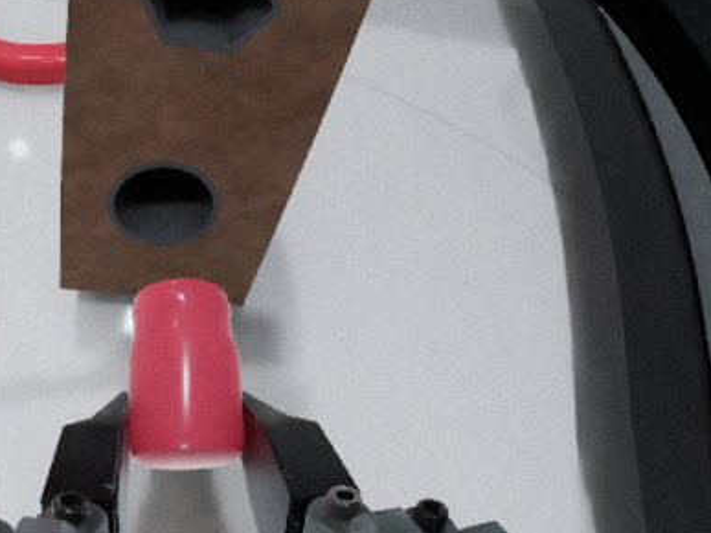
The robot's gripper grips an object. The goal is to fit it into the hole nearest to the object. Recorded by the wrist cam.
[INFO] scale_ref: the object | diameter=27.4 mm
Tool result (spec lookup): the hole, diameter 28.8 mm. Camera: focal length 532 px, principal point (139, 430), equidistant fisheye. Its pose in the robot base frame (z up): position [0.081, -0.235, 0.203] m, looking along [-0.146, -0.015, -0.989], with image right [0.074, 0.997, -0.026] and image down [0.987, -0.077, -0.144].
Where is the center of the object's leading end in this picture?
(180, 299)

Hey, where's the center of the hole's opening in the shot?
(163, 206)

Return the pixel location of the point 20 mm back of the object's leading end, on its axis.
(184, 373)

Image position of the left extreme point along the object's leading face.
(134, 302)

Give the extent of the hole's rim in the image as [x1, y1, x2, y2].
[113, 167, 213, 241]

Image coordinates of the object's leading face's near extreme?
(180, 278)

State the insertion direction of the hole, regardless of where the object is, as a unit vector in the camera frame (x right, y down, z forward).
[0.02, -0.90, 0.44]

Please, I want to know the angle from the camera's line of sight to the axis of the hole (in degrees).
40

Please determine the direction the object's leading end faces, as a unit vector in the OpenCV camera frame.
[-0.02, -0.98, 0.21]

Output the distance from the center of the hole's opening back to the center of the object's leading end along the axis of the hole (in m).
0.0337

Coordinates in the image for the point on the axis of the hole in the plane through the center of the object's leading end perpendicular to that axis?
(165, 292)

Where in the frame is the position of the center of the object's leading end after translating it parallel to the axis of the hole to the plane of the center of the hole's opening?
(177, 214)

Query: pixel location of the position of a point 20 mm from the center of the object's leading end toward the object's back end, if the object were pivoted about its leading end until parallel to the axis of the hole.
(182, 365)

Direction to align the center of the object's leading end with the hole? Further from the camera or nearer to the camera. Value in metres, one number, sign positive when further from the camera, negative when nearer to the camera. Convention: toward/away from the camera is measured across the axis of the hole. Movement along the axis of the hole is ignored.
-0.0032

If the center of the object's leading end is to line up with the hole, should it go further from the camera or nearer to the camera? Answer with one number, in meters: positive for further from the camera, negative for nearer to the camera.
-0.0032

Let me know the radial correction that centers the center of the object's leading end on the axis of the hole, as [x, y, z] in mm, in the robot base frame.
[-1.2, -3.9, 2.8]

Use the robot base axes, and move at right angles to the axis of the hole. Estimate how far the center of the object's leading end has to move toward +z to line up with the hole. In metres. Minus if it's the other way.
0.0028

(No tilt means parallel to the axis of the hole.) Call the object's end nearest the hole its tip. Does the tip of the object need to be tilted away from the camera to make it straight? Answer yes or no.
yes

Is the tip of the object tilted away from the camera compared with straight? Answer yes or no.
no

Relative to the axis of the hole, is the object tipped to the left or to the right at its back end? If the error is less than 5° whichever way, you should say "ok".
ok

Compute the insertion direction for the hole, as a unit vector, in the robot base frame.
[-0.95, 0.08, -0.31]

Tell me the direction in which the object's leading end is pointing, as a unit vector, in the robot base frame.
[-1.00, 0.05, -0.06]

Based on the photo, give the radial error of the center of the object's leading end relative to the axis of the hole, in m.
0.0050
